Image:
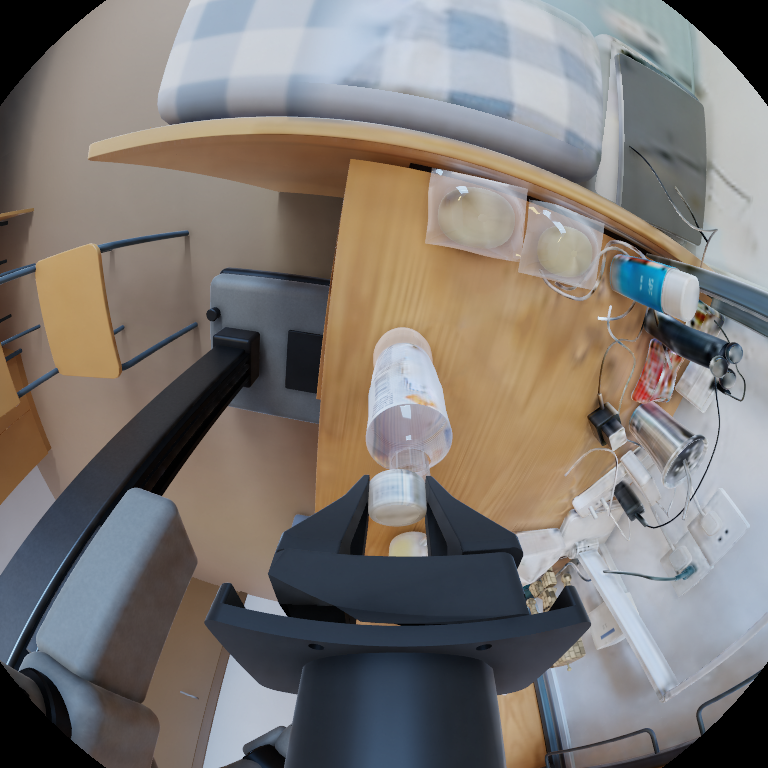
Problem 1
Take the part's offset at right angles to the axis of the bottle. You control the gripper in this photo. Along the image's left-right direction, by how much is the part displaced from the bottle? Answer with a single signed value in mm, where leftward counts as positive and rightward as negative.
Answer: +7.5 mm
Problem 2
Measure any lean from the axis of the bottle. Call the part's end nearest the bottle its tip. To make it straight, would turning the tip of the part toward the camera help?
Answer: No
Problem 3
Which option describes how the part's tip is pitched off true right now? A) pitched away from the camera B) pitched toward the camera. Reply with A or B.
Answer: B
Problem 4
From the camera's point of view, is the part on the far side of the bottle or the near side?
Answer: The near side
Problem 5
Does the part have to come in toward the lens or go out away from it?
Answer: out
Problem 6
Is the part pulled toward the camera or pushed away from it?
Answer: pulled
